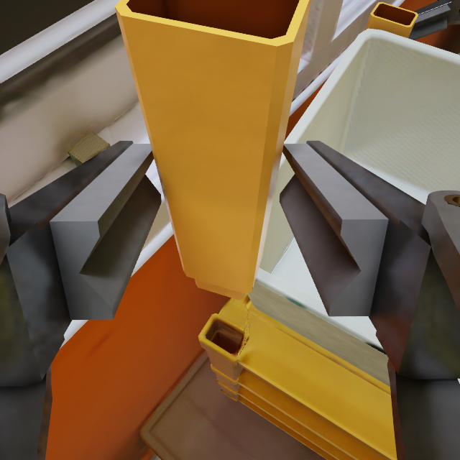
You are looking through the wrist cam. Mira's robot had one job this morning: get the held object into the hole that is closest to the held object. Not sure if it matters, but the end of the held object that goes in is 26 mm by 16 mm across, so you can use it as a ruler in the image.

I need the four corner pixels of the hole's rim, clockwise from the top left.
(215, 318), (243, 336), (232, 355), (203, 337)

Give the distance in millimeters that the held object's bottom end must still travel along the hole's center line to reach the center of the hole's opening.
Can't tell exactly from nearly end-on: about 97 to 129 mm. A look from the side would settle it.

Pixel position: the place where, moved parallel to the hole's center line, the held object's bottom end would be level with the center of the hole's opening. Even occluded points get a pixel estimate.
(227, 332)

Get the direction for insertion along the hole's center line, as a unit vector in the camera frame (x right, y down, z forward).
[0.01, 0.47, 0.88]

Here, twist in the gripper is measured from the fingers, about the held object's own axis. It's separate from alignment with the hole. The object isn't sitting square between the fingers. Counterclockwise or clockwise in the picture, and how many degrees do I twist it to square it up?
Counterclockwise, 19°

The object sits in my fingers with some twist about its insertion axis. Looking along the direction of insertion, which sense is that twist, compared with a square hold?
Clockwise

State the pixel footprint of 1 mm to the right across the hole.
1.2

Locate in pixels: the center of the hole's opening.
(223, 336)

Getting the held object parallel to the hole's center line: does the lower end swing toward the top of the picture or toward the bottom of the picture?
Up

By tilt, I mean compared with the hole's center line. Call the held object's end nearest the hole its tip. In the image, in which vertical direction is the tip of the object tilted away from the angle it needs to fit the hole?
Down

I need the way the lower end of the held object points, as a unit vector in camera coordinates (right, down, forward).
[-0.01, 0.50, 0.87]

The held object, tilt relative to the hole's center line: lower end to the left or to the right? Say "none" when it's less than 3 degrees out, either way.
none

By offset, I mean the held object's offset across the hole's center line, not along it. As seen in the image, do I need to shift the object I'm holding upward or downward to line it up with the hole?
downward

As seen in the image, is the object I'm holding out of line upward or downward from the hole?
upward

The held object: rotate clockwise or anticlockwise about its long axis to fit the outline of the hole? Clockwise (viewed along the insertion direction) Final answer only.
Clockwise

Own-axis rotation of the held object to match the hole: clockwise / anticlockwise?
Clockwise

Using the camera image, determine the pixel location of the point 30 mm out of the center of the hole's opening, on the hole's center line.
(222, 327)

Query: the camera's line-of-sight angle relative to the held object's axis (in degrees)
22 degrees

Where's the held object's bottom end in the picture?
(223, 279)
